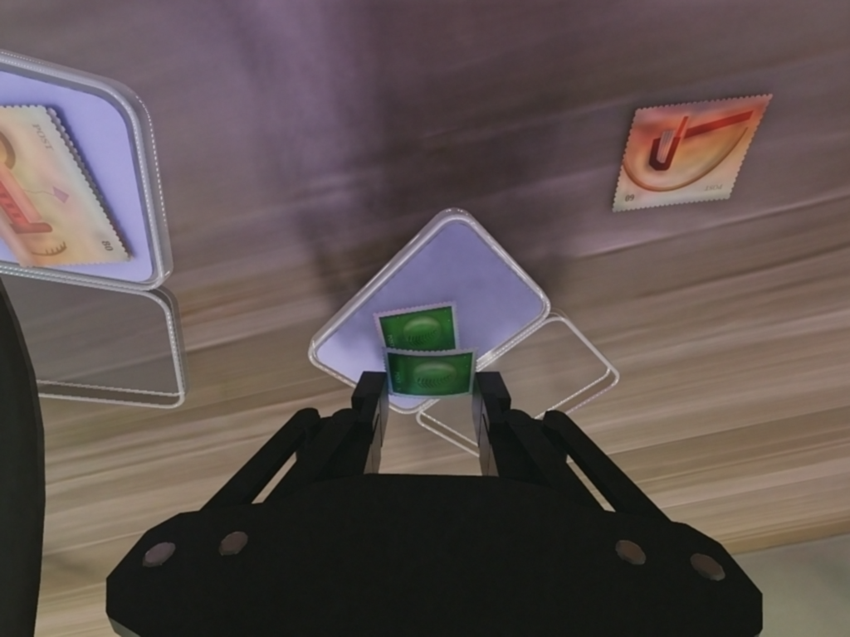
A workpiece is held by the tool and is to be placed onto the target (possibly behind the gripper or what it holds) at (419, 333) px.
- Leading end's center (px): [430, 371]
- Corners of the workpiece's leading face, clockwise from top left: [381, 346], [478, 345], [473, 393], [388, 394]
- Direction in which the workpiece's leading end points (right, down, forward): [0.01, -0.68, 0.74]
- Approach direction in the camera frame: [-0.09, -0.59, 0.80]
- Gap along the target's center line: 20.3 mm
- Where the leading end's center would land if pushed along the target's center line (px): [424, 333]

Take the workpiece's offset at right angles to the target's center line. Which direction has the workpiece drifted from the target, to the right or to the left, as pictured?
It has drifted to the right.

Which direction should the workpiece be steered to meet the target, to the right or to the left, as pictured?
It should be steered to the left.

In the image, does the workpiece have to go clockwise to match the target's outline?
No.

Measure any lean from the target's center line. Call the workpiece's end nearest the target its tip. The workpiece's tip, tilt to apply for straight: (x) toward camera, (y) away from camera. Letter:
y

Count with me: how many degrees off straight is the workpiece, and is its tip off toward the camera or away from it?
6 degrees, toward the camera.

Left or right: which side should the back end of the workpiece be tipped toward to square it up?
Right
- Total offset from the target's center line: 2.2 mm
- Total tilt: 9°
